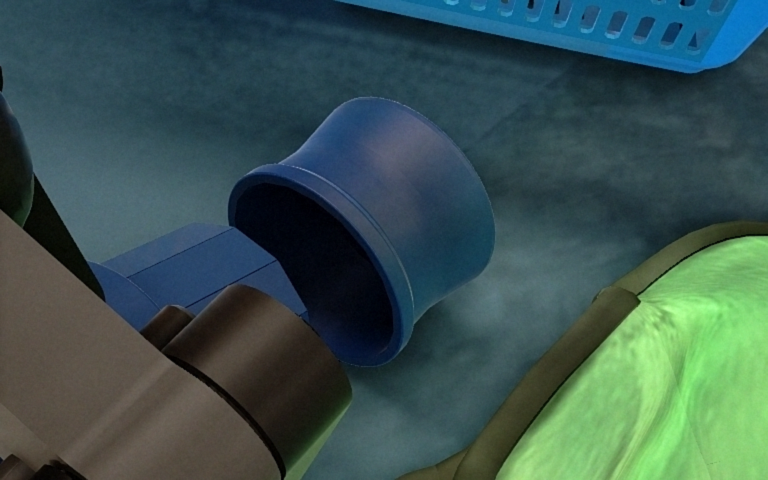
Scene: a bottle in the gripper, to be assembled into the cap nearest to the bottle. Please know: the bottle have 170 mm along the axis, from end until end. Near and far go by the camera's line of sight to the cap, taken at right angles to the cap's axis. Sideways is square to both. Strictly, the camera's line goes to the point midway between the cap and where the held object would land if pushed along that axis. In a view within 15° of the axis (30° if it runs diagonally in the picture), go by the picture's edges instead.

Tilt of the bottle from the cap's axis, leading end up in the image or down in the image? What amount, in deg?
8° down
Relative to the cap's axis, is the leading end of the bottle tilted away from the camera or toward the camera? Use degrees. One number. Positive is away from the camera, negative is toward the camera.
16
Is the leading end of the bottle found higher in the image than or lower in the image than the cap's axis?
higher
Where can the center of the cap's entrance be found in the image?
(311, 273)
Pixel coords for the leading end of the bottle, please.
(231, 323)
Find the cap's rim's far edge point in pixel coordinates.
(273, 304)
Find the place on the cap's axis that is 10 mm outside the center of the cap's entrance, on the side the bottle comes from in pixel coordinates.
(277, 302)
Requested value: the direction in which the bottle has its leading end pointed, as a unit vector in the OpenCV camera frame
[0.57, -0.32, 0.76]
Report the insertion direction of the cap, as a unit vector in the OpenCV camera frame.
[0.63, -0.55, 0.55]
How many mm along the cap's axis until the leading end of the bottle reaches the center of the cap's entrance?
20.0 mm
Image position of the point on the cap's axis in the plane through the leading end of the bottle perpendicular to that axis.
(242, 332)
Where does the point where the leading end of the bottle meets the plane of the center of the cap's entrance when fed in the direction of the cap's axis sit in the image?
(300, 265)
